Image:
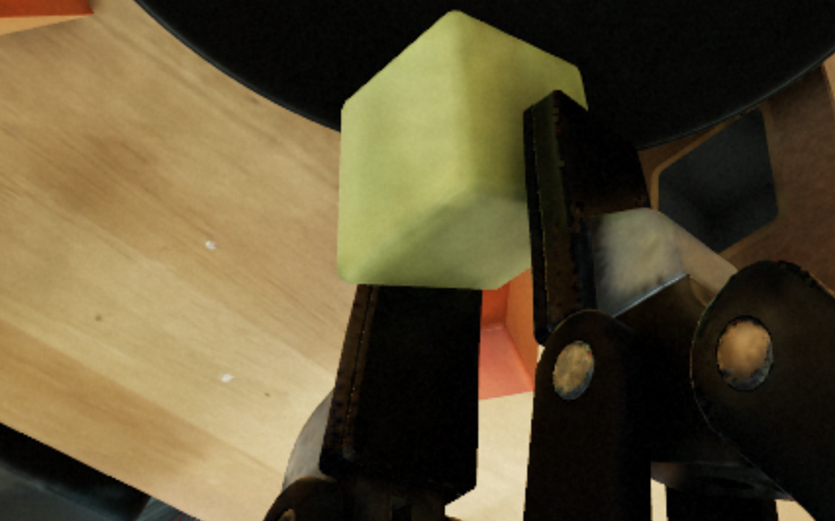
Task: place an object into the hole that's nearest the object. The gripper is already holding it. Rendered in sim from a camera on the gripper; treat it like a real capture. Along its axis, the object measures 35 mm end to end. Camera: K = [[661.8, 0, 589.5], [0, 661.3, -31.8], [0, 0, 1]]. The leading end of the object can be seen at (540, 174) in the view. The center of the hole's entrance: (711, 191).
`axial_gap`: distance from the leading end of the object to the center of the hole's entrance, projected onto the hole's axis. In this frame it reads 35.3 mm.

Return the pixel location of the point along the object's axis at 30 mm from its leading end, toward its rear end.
(414, 143)
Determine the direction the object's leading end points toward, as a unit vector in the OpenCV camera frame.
[0.59, 0.38, 0.71]
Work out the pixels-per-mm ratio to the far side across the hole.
3.2
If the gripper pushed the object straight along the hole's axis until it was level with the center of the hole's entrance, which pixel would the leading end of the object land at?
(660, 271)
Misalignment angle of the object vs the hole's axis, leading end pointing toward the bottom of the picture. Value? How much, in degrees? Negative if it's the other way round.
-14
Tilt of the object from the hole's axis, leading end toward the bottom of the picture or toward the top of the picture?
up
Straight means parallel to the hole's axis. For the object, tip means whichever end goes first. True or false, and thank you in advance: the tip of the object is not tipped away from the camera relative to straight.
False
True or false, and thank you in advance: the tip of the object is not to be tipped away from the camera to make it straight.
True
